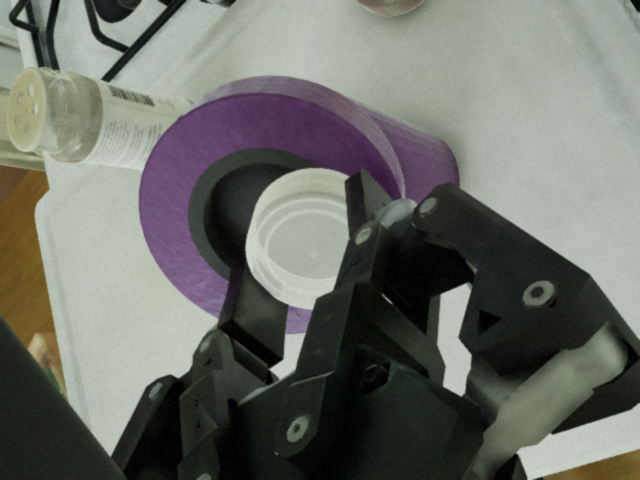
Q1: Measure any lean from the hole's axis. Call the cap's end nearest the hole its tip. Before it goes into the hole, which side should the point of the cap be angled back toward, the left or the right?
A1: It should be angled back toward the right.
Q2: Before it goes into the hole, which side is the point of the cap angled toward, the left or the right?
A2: It's angled toward the left.
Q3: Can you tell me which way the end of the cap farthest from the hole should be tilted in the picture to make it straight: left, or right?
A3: Left
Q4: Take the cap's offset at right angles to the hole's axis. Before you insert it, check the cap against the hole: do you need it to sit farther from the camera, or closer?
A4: Farther
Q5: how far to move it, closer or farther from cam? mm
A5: farther, 8.9 mm
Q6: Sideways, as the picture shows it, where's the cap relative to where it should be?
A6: Too far right
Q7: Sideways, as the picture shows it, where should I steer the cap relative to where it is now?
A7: Further left
